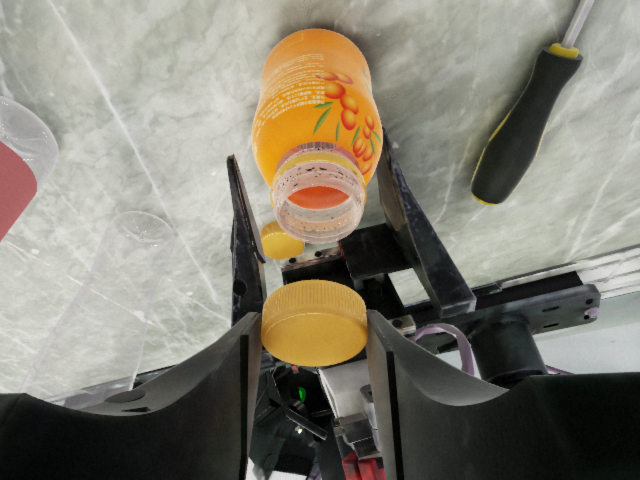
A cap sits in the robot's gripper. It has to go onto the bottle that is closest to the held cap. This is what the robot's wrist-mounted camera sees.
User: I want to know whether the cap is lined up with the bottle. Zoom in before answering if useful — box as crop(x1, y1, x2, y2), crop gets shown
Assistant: crop(250, 110, 510, 370)
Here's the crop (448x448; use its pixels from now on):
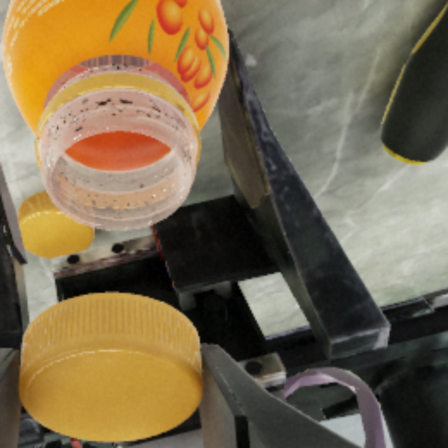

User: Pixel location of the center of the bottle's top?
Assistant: (118, 183)

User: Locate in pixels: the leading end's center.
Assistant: (111, 349)

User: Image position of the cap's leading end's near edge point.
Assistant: (109, 291)

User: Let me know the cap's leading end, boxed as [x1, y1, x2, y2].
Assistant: [22, 291, 199, 396]

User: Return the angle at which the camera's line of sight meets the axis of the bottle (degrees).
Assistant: 45 degrees

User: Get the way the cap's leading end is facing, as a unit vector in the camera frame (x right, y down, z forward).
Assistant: [-0.01, -0.69, 0.72]

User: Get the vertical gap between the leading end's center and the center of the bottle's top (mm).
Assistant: 31 mm

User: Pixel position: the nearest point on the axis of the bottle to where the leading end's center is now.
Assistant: (121, 291)

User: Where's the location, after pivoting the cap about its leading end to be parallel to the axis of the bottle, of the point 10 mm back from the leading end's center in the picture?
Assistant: (111, 389)

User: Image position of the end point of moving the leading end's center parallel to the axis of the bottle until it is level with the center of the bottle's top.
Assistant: (110, 245)

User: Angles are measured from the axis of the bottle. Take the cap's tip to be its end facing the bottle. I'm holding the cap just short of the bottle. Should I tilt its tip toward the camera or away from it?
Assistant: Toward the camera.

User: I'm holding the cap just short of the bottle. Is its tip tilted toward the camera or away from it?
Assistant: Away from the camera.

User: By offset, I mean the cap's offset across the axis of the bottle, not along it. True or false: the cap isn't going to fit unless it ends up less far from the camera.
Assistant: True

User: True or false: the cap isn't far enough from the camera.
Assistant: False

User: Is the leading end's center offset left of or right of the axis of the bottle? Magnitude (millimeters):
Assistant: left, 2 mm

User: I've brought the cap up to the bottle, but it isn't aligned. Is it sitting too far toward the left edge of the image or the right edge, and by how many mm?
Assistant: The left edge, 2 mm
